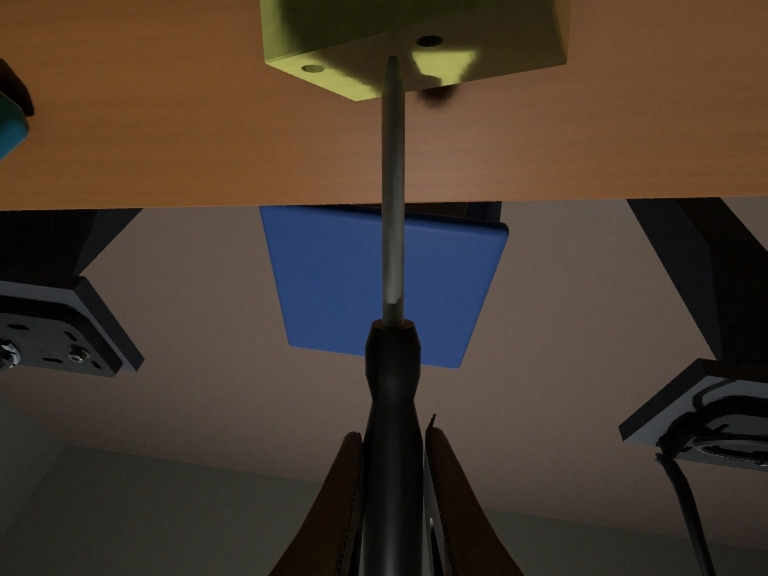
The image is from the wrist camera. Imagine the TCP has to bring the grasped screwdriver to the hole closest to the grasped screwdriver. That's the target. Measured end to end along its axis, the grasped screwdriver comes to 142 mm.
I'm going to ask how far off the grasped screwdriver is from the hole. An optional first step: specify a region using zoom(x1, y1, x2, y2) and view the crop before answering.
zoom(320, 0, 560, 240)
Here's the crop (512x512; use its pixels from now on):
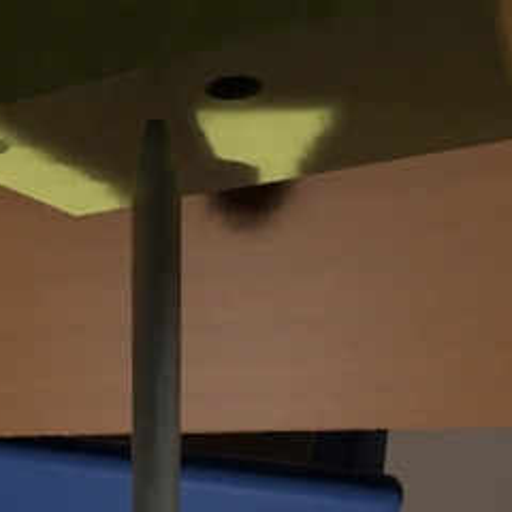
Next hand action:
Shift the grasped screwdriver 7 mm to the right. Then slide it straight in.
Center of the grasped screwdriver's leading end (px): [156, 123]
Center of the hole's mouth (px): [233, 88]
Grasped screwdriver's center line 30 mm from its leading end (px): [155, 445]
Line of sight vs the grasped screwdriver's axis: 70°
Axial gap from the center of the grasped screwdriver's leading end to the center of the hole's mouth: 3 mm
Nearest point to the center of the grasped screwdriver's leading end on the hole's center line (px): [233, 119]
